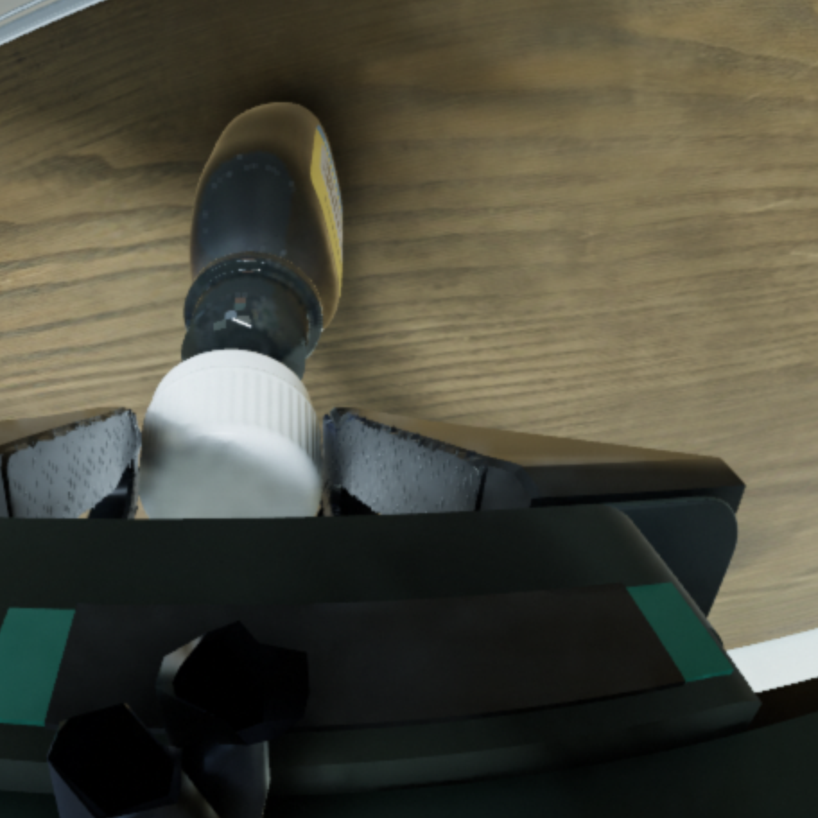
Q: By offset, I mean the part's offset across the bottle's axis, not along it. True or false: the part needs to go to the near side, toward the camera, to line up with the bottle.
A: True

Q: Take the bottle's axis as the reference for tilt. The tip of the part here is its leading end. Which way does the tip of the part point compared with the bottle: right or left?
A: Left

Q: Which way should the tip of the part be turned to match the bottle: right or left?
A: Right

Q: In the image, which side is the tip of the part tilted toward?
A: Left
